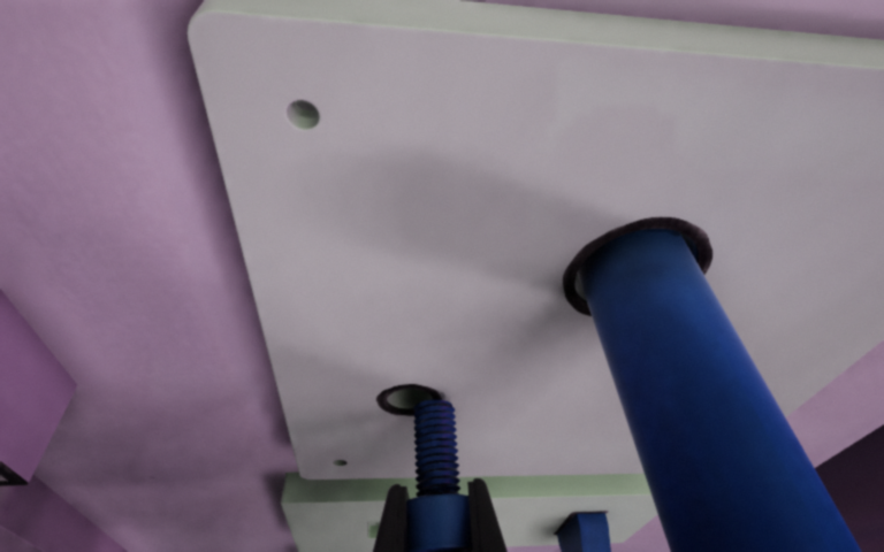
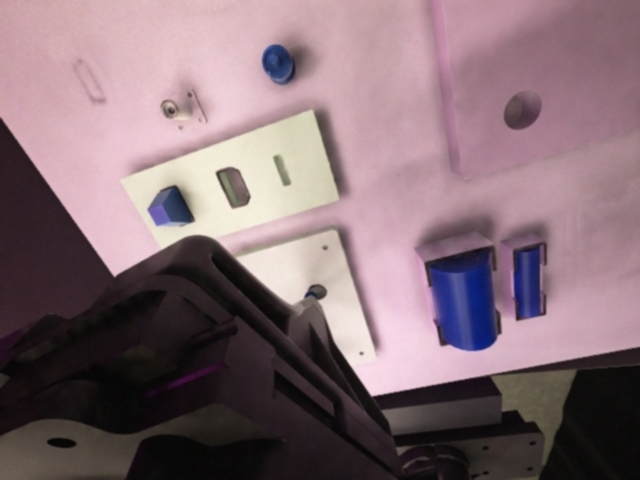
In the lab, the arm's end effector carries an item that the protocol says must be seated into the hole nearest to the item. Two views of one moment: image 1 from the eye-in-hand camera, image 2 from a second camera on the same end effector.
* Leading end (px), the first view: (434, 406)
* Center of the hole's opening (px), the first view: (409, 400)
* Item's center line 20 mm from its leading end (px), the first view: (440, 519)
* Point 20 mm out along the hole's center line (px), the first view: (411, 506)
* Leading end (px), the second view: (310, 296)
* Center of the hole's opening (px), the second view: (317, 292)
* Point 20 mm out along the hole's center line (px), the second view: (315, 311)
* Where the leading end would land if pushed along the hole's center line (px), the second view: (310, 295)
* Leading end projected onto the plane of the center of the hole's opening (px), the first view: (433, 398)

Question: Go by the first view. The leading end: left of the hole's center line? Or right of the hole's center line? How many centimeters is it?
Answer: Right, 0.48 cm

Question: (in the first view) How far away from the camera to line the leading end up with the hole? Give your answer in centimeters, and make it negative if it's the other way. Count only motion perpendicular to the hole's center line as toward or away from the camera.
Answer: 0.05

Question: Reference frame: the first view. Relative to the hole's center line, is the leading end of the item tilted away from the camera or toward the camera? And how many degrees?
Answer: Toward, 9.4°

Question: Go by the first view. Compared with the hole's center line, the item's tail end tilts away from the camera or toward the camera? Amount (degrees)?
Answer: Away, 9.4°
